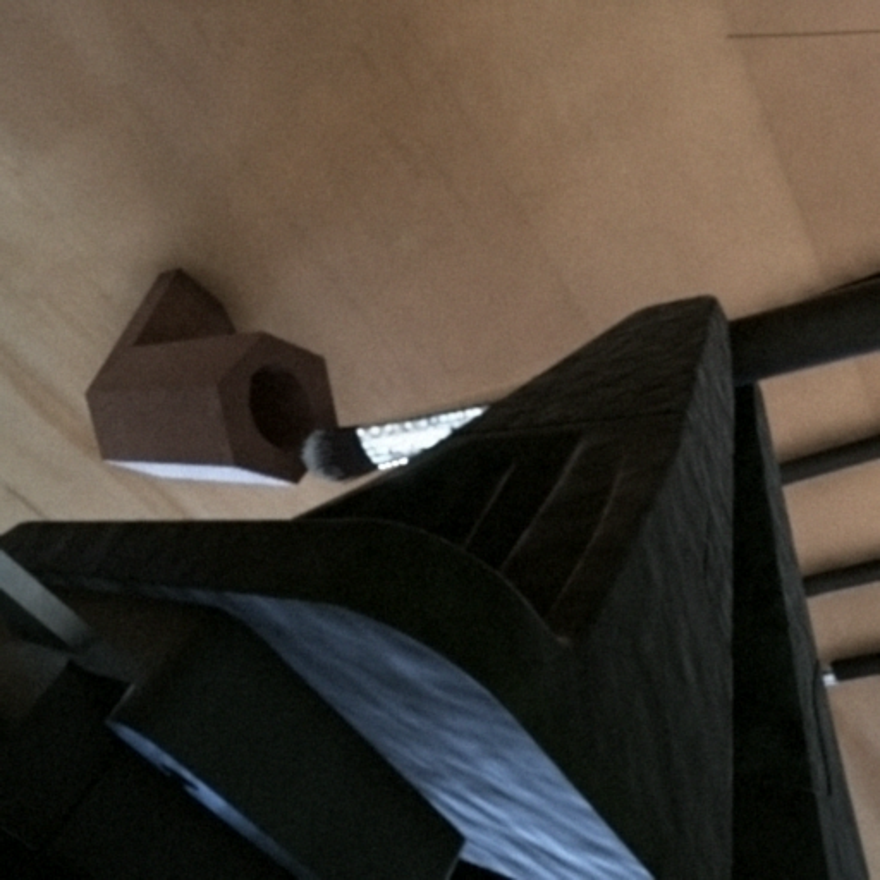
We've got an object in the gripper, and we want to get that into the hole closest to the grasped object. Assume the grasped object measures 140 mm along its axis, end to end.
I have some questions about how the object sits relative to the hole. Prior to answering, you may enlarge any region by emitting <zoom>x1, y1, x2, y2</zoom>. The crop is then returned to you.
<zoom>190, 320, 490, 620</zoom>
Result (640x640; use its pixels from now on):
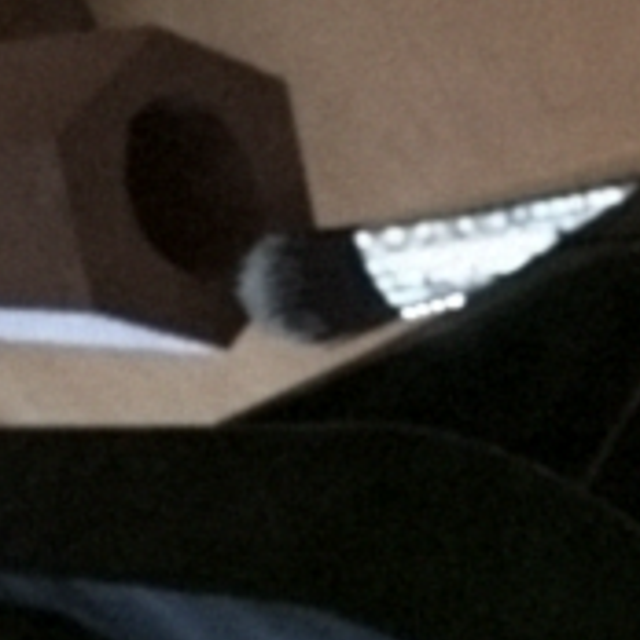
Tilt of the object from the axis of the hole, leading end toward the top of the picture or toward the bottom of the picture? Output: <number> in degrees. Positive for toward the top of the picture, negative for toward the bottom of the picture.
-12
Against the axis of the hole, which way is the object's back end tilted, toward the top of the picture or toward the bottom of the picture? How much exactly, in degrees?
12 degrees up
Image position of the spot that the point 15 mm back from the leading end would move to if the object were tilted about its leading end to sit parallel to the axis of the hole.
(381, 313)
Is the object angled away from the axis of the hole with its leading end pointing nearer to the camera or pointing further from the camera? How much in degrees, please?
5 degrees nearer
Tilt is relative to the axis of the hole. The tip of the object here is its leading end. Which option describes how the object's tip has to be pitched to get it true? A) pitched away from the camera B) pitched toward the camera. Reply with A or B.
A
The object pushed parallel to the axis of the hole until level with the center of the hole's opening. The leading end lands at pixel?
(221, 306)
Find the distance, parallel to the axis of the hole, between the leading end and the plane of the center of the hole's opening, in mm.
3.8 mm
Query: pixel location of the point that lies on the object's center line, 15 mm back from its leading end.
(391, 271)
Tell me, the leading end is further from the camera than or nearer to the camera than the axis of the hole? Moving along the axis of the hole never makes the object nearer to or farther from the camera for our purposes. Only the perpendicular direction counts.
Further
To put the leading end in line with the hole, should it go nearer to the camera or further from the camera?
Nearer
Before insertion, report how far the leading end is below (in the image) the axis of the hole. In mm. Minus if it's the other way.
9.2
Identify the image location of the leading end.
(251, 307)
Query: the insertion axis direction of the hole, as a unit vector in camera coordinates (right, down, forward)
[-0.73, -0.01, 0.68]
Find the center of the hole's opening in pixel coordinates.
(194, 191)
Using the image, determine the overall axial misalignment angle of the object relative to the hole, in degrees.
13
